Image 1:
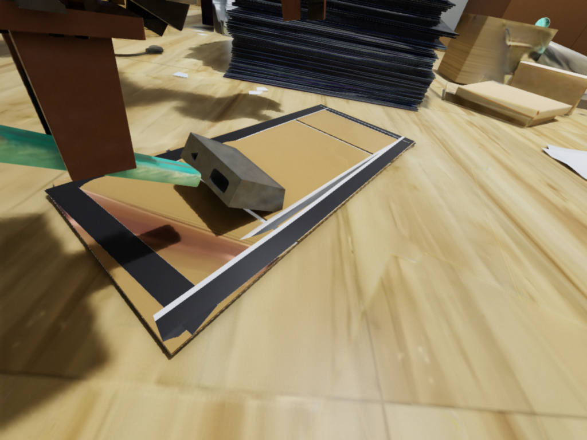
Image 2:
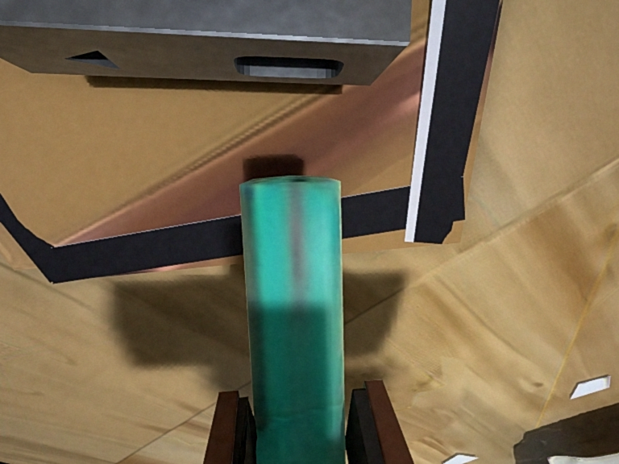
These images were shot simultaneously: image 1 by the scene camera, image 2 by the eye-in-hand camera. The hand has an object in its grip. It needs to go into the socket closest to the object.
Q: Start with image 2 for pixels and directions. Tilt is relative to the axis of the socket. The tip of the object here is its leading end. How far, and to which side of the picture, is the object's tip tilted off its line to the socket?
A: 2° to the left

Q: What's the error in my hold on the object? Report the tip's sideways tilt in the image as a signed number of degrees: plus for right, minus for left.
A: -2°
